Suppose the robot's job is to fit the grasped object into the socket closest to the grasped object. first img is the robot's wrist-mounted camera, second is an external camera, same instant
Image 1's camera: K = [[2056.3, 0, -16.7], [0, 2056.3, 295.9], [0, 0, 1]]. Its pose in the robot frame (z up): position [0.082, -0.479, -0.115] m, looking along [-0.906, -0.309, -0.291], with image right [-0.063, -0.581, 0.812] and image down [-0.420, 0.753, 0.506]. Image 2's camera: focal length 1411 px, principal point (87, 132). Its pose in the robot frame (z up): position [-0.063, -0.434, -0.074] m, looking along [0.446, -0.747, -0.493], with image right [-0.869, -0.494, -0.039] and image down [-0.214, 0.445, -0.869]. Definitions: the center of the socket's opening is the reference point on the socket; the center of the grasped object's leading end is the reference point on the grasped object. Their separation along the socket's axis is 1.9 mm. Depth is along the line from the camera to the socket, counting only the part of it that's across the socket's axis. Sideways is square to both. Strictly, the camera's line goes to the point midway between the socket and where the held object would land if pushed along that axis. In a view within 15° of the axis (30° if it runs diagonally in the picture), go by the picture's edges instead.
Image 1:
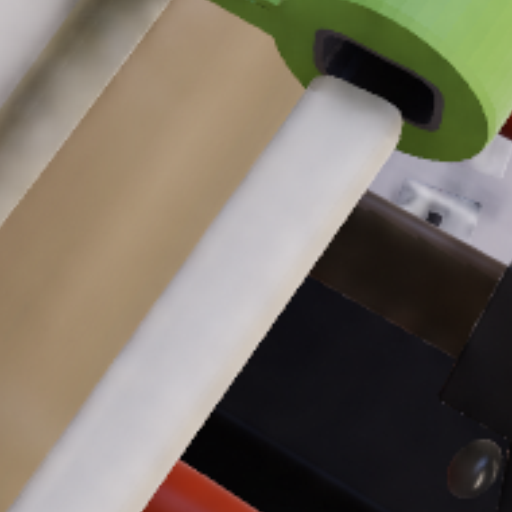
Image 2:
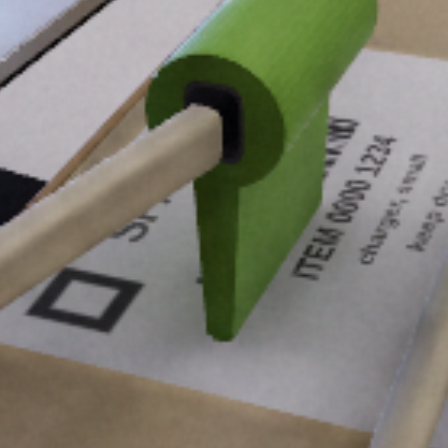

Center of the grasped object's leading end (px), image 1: (358, 107)
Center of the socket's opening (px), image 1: (377, 80)
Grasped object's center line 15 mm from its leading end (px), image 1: (222, 302)
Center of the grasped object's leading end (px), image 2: (207, 132)
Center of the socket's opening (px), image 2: (213, 122)
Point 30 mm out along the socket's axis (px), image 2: (59, 306)
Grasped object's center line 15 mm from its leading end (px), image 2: (103, 200)
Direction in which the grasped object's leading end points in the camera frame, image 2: [0.62, -0.36, 0.69]
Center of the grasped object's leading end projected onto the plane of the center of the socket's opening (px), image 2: (215, 123)
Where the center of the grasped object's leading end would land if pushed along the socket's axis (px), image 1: (376, 81)

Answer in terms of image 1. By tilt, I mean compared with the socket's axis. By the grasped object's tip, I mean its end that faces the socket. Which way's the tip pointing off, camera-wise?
Away from the camera.

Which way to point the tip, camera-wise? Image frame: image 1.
Toward the camera.

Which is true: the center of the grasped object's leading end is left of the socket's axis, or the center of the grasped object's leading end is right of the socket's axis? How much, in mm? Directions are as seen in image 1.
0 mm
